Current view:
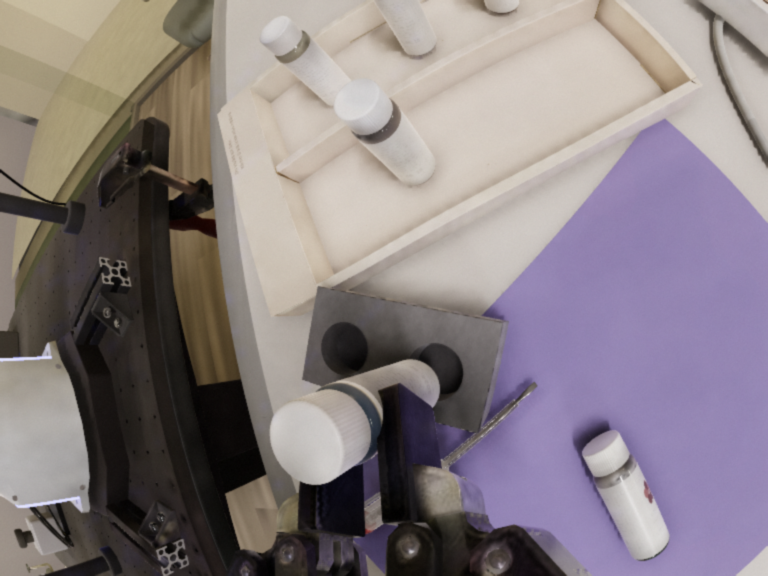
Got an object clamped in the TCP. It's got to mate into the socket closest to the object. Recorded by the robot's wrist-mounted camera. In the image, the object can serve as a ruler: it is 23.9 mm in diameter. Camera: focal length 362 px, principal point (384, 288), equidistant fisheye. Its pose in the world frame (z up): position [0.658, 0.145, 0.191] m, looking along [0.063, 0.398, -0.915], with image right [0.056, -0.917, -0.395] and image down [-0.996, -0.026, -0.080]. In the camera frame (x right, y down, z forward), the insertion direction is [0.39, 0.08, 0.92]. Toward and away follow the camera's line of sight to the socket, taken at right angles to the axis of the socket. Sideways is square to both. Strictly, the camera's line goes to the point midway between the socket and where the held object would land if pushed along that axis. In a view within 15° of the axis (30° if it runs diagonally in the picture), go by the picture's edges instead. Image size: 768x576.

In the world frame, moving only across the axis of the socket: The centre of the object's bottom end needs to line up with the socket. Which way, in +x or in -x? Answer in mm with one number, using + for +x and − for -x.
+5.4
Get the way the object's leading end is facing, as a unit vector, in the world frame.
[0.01, 0.00, -1.00]
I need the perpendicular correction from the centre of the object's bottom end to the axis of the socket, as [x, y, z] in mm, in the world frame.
[5.4, -5.9, 0.0]
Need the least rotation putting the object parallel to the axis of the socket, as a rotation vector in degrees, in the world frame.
[0, 0, 0]
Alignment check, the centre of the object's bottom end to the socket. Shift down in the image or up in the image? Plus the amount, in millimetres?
up, 1.3 mm
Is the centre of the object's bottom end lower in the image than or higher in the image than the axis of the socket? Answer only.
lower
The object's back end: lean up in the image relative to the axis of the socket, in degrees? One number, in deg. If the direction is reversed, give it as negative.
0
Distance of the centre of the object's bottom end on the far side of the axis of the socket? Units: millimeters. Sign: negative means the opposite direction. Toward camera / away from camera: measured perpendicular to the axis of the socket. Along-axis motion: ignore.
+7.9
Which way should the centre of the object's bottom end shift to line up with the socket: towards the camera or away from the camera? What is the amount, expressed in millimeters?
towards, 7.9 mm
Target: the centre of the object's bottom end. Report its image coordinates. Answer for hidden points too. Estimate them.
(413, 386)
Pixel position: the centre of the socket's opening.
(434, 372)
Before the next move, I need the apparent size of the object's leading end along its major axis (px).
55 px
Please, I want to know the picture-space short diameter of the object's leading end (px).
52 px
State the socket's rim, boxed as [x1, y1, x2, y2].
[406, 343, 463, 401]
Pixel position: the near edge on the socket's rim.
(459, 358)
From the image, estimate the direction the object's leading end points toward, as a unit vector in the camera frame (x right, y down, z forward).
[0.39, 0.07, 0.92]
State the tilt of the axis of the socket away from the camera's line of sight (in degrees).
17°
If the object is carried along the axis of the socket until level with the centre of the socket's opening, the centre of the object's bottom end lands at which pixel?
(420, 383)
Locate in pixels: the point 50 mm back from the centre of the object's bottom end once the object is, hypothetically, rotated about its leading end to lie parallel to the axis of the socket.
(358, 415)
